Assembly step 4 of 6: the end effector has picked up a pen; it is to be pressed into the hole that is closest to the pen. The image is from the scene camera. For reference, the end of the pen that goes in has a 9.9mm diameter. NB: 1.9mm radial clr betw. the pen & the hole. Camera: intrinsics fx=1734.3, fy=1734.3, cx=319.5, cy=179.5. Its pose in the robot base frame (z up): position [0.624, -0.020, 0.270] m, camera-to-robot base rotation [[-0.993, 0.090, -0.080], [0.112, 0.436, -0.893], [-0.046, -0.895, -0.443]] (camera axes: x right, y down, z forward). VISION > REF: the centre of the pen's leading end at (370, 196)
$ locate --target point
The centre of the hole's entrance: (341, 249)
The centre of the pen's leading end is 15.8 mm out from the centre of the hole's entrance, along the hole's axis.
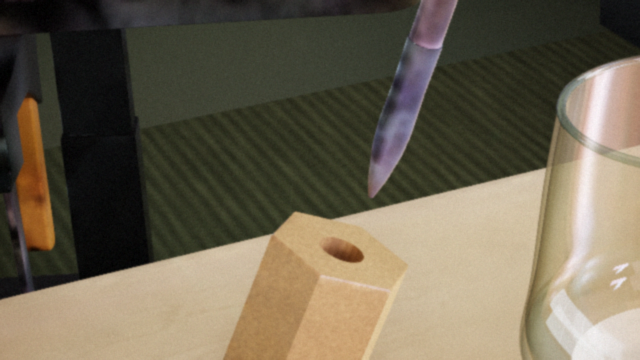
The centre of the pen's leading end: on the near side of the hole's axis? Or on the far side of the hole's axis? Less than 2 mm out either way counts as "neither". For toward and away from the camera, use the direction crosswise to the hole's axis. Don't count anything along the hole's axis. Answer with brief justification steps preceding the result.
Leading end at (370, 196), hole at (341, 249)
Gap along the axis ≈ 15.8 mm
Pushed straight in, it lands at (351, 244)
Its miss has a component of 8.9 px to the far side
Scale that way ≈ 1.43 px/mm
Offset = 8.9 / 1.43 = 6.2 mm
Final answer: Far side
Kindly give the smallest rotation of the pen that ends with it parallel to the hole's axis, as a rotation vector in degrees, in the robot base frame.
[5, -5, 2]
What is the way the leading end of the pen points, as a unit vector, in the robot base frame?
[0.31, -0.10, -0.95]
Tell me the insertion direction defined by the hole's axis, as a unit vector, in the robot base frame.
[0.39, 0.00, -0.92]
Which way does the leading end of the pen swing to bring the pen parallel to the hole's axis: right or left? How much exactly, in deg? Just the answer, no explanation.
3° left
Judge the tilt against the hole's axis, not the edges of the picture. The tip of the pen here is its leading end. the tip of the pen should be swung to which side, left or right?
left
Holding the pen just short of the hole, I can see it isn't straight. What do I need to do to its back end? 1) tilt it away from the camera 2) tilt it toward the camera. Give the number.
1
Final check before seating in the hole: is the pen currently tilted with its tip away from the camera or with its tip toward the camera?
It is tilted with its tip 7° away from the camera.
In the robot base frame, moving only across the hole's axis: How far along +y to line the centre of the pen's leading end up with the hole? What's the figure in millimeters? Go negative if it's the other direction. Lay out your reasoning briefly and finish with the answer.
Move right ≈ -1.9 mm, along [-0.88, 0.30, -0.37]
Move to the far side ≈ -6.2 mm, along [-0.27, -0.96, -0.11]
y: -1.9 × 0.3 + -6.2 × -0.96 = 5.4 mm
Final answer: 5.4
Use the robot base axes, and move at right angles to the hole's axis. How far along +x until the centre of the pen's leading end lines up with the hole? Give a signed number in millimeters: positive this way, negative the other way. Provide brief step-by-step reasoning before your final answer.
Move right ≈ -1.9 mm, along [-0.88, 0.30, -0.37]
Move to the far side ≈ -6.2 mm, along [-0.27, -0.96, -0.11]
x: -1.9 × -0.88 + -6.2 × -0.27 = 3.3 mm
Final answer: 3.3
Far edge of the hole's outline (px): (345, 240)
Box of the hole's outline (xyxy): [319, 236, 363, 262]
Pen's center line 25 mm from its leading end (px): (397, 121)
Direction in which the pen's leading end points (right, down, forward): [-0.28, 0.83, 0.48]
